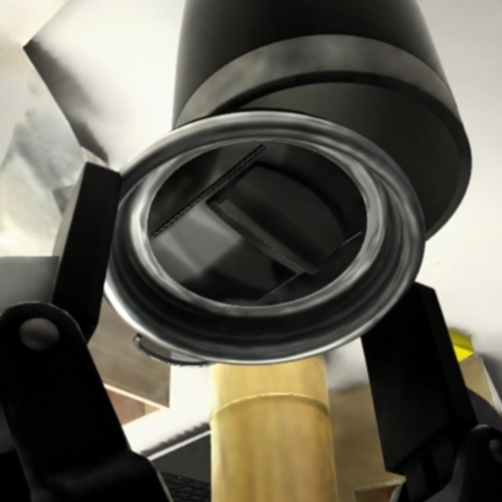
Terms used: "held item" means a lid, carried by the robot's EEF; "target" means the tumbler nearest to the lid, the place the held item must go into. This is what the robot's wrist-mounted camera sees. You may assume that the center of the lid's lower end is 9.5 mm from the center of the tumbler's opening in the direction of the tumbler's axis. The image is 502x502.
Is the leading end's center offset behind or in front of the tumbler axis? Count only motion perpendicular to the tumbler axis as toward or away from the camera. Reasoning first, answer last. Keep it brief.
Leading end at [258, 229], tumbler at [320, 195]
Gap along the axis ≈ 9.5 mm
Pushed straight in, it lands at [256, 197]
Its miss has a component of 4.3 px toward the viewer
Scale that way ≈ 2.86 px/mm
Offset = 4.3 / 2.86 = 1.5 mm
Answer: in front

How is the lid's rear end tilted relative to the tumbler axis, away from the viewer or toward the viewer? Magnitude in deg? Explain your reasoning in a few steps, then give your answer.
If it were straight, the lid would be seen about 51° from end-on
It's seen about 41° from end-on
Its rear end leans 51 - 41 = 10° toward the viewer, so its leading end points away from the viewer
Answer: 10° toward
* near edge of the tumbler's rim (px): [315, 82]
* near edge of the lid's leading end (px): [239, 104]
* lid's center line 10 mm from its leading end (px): [259, 259]
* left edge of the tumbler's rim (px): [182, 209]
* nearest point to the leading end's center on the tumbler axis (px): [324, 226]
